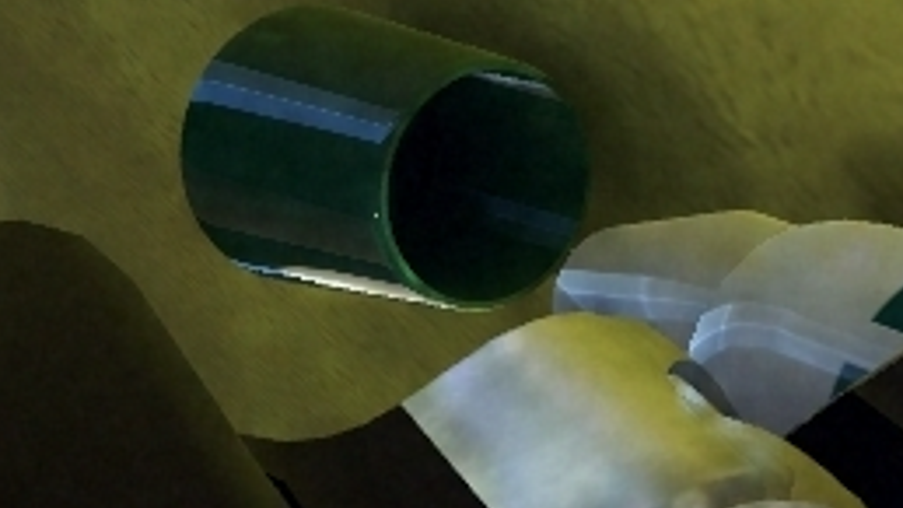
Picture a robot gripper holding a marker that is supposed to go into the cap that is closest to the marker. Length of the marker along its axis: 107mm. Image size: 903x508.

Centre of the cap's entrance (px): (490,186)
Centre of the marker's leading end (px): (608,294)
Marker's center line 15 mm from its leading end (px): (779,362)
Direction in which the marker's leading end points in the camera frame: [-0.70, -0.17, 0.69]
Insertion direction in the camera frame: [-0.68, -0.08, 0.73]
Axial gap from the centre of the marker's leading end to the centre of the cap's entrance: 15 mm
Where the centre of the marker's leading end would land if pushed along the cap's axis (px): (465,254)
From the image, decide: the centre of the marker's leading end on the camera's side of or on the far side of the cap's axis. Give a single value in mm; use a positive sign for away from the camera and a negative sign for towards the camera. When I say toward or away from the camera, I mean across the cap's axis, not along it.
0
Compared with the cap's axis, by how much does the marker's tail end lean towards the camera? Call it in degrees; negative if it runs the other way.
-3
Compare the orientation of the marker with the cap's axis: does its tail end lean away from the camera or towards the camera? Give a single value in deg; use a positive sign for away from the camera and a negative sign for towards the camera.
3
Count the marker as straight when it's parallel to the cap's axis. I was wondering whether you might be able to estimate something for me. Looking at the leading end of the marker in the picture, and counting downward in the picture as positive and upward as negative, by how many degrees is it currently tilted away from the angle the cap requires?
-4°
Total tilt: 5°
